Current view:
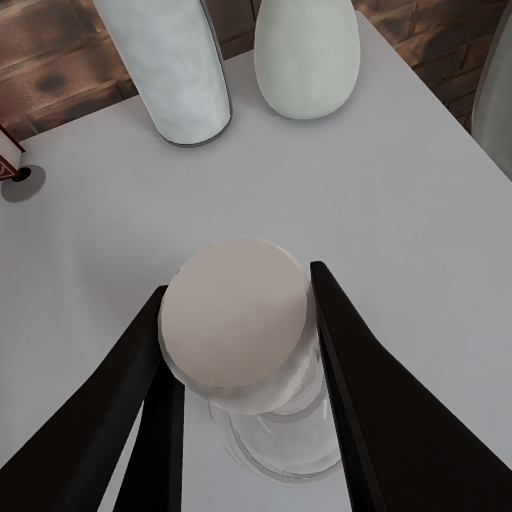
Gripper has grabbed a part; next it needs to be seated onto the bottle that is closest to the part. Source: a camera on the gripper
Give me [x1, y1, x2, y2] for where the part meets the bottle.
[100, 230, 350, 480]
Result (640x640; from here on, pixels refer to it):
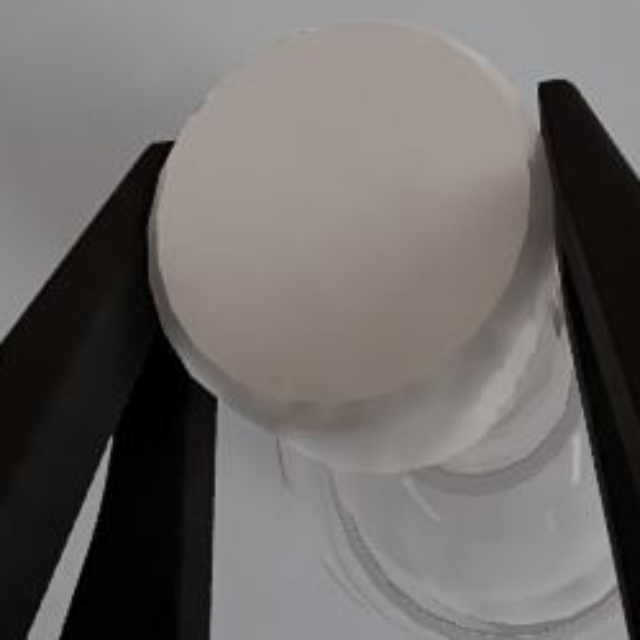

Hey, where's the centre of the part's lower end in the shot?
(389, 289)

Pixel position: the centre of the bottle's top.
(455, 327)

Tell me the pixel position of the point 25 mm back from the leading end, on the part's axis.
(347, 217)

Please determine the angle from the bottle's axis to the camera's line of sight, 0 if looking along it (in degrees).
14°

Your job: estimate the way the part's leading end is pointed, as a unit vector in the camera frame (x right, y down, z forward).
[0.14, 0.44, 0.89]

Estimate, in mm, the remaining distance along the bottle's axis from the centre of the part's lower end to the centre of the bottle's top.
Hard to tell when looking along the axis: probably 21 to 37 mm. A look from the side would help.

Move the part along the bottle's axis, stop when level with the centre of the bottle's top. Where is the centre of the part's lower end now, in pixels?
(429, 355)

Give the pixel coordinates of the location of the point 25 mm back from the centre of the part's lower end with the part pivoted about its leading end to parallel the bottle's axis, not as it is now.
(342, 213)

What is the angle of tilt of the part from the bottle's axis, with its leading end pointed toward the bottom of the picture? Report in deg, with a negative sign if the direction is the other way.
-1

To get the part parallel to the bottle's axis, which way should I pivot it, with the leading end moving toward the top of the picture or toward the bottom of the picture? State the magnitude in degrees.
Down, 1°

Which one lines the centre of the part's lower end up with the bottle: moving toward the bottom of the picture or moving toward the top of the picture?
Up

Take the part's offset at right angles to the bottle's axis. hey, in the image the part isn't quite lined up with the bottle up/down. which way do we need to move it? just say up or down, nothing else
up
